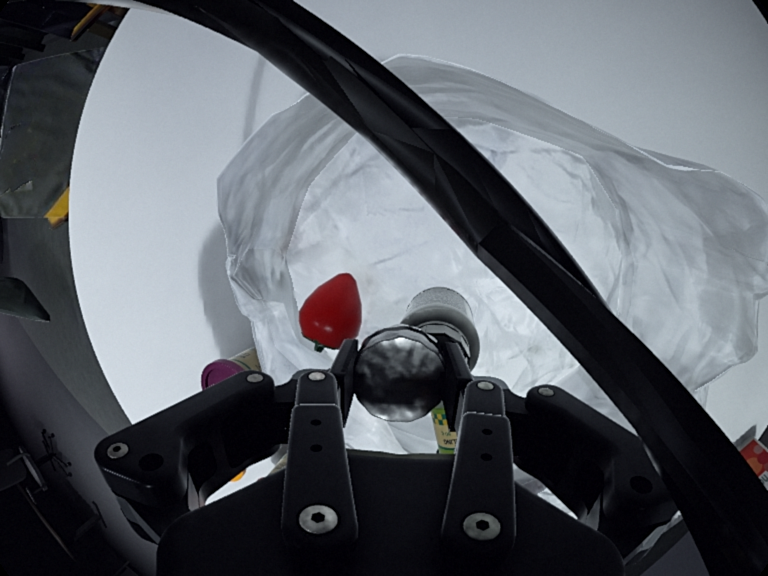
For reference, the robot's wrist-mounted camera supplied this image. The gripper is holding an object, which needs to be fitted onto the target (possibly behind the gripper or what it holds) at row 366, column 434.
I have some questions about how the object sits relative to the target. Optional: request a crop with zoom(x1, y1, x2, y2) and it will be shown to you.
zoom(310, 240, 510, 440)
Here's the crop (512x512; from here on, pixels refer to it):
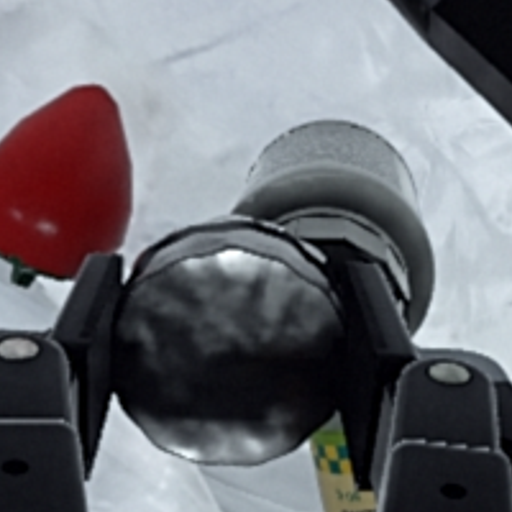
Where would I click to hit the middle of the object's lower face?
(230, 327)
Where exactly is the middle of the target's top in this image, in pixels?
(317, 323)
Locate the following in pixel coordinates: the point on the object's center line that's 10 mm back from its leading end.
(229, 351)
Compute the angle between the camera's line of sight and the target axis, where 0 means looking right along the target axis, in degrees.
24
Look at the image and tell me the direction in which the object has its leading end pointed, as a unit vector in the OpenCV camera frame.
[0.07, -0.16, 0.99]
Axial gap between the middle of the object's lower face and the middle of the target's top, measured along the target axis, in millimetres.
9.6 mm
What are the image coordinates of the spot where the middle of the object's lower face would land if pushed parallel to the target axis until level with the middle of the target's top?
(237, 305)
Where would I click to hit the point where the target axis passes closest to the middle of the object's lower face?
(315, 346)
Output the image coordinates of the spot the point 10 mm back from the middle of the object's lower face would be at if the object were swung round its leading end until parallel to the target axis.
(221, 352)
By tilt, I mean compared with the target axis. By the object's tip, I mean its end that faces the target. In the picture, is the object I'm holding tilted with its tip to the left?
Yes
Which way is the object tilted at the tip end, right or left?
Left
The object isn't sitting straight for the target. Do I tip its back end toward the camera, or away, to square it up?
Away
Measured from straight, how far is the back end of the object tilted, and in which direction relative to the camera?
3°, toward the camera
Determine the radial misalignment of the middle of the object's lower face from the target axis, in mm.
14.9
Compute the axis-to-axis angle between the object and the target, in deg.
7
